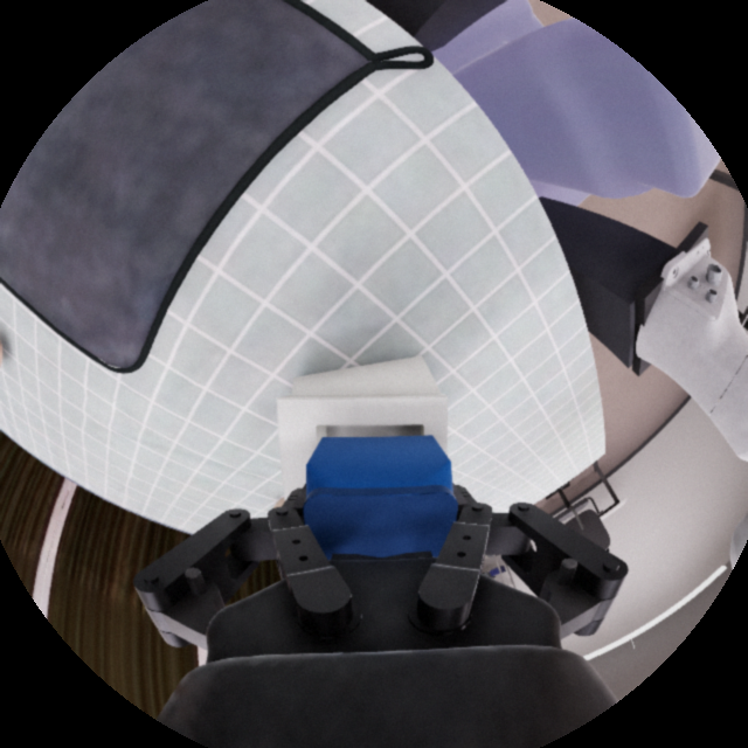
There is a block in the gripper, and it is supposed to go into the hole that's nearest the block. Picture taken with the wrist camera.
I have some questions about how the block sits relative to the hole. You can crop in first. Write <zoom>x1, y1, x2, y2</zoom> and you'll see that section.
<zoom>290, 360, 510, 580</zoom>
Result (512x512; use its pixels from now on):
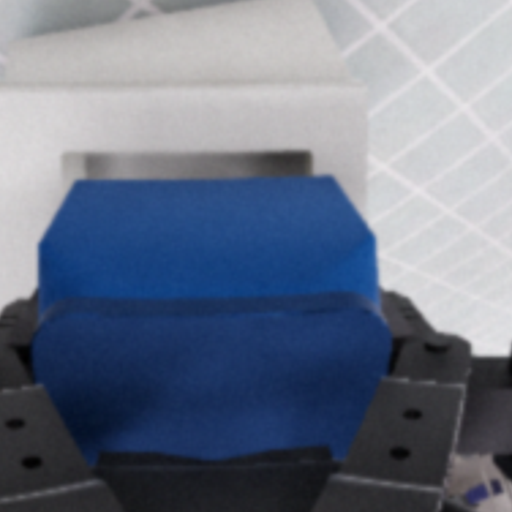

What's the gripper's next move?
Swing the block's tail end 6 degrees left and 4 degrees towards the camera, pivoting on its leading end. Shift the block 6.0 mm left and 1.3 mm towards the camera. Then slide it straight in.
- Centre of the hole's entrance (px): [187, 272]
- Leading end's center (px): [205, 295]
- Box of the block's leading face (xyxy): [72, 174, 335, 393]
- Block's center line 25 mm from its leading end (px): [208, 348]
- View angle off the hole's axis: 21 degrees
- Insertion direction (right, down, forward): [0.09, 0.01, 1.00]
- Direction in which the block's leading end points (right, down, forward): [0.00, -0.08, 1.00]
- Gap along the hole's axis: 9.6 mm
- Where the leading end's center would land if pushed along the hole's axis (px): [208, 282]
